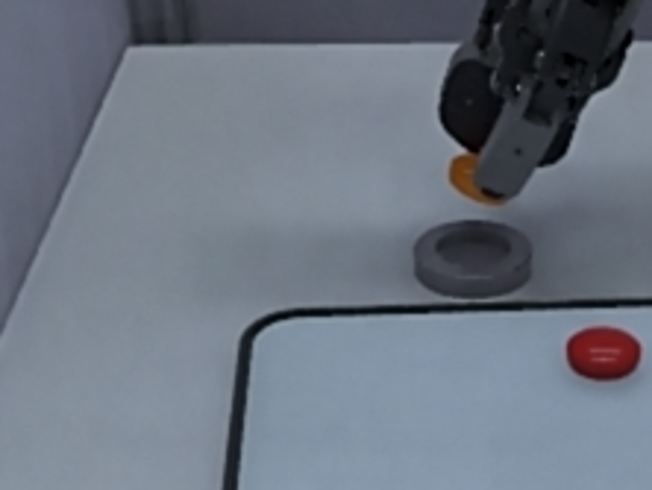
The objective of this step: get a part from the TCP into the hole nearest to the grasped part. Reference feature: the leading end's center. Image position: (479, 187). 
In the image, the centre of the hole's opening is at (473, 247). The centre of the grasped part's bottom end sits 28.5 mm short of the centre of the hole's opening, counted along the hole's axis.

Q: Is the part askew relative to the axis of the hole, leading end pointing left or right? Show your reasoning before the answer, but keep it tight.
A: Leading end at (479, 187)
10 mm back along its center line: (487, 166)
If it were straight, that would be at (479, 165)
The difference has a component of 7.9 px right
At about 2.34 px/mm, that's 7.9 / 2.34 = 3.4 mm
Its rear end leans asin(3.4 / 10) = 20° that way, so its leading end points left
=> left
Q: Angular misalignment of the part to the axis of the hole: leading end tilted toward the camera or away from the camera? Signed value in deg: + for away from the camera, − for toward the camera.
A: -1
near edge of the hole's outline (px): (472, 266)
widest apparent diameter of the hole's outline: 76 px
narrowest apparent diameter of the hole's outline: 37 px
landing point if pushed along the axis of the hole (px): (478, 247)
